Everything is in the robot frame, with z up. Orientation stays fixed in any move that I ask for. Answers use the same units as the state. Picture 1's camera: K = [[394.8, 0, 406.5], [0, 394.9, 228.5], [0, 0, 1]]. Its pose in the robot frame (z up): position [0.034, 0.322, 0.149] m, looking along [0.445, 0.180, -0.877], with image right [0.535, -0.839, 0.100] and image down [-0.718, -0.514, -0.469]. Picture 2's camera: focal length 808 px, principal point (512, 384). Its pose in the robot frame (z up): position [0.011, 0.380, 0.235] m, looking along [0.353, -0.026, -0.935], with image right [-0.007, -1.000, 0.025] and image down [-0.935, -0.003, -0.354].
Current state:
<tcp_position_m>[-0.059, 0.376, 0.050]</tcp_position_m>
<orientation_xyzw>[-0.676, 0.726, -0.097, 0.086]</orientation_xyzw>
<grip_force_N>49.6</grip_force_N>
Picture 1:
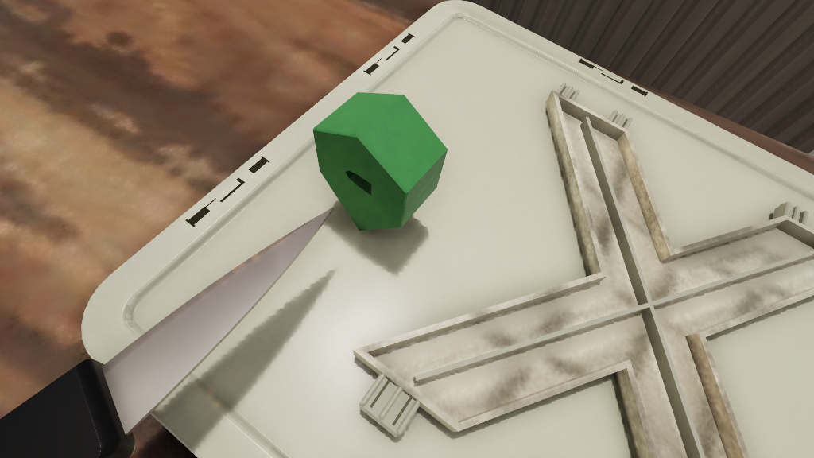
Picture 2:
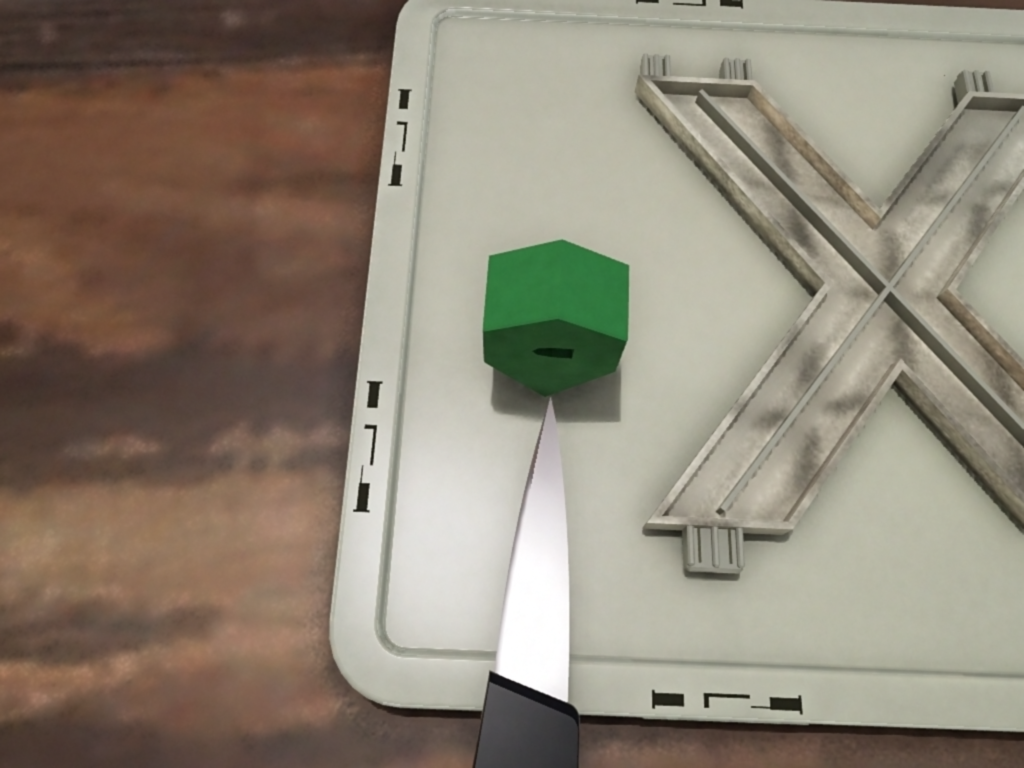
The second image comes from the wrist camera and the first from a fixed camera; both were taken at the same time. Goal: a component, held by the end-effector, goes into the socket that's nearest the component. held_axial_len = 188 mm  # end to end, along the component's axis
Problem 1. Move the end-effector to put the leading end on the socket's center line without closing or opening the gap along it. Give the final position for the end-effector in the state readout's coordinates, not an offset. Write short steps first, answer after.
Now at [-0.059, 0.376, 0.050]
Move by [0.000, 0.000, 0.001]
x: -0.059 + 0.000 = -0.059
y: 0.376 + 0.000 = 0.376
z: 0.050 + 0.001 = 0.051
Answer: [-0.059, 0.376, 0.051]

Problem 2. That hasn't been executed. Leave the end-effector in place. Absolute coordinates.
[-0.059, 0.376, 0.050]
